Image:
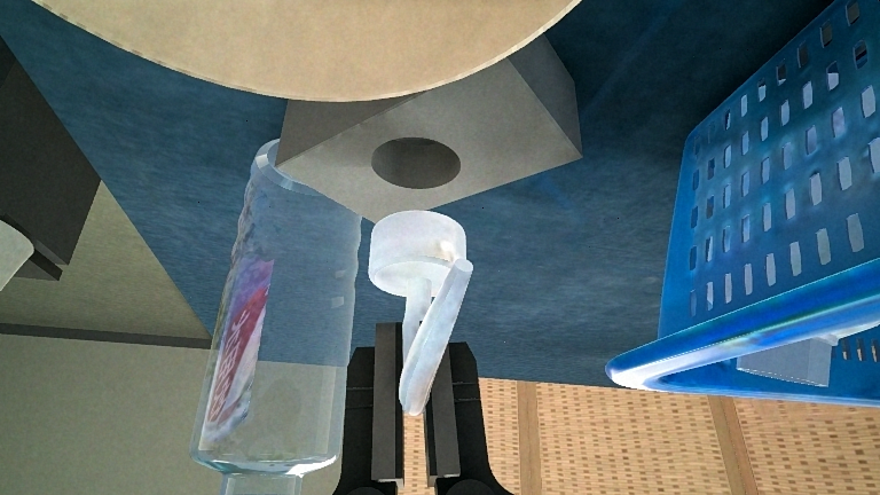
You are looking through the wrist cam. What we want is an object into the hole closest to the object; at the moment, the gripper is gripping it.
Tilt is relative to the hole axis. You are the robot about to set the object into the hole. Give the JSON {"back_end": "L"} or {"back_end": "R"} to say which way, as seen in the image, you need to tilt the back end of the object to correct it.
{"back_end": "L"}

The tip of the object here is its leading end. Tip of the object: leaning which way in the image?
Left

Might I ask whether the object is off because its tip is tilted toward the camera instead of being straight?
No

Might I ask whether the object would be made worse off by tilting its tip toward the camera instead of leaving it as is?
No

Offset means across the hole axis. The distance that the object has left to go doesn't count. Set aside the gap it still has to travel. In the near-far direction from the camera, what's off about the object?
It's too near the camera.

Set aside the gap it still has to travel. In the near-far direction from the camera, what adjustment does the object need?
Move it farther from the camera.

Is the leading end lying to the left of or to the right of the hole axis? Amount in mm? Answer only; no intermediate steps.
right, 2.3 mm

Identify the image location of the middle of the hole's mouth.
(415, 165)

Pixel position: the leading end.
(418, 233)

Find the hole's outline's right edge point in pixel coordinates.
(460, 168)

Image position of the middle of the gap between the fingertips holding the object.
(411, 358)

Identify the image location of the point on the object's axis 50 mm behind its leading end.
(415, 387)

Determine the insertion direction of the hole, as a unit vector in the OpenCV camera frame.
[0.03, -0.91, 0.41]

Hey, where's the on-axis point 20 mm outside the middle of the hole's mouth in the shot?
(412, 214)

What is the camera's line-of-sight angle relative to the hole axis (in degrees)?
56°

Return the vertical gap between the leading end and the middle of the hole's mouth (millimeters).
28.5 mm

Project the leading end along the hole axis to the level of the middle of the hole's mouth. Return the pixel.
(422, 161)

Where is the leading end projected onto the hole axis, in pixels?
(411, 236)

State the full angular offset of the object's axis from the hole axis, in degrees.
5°
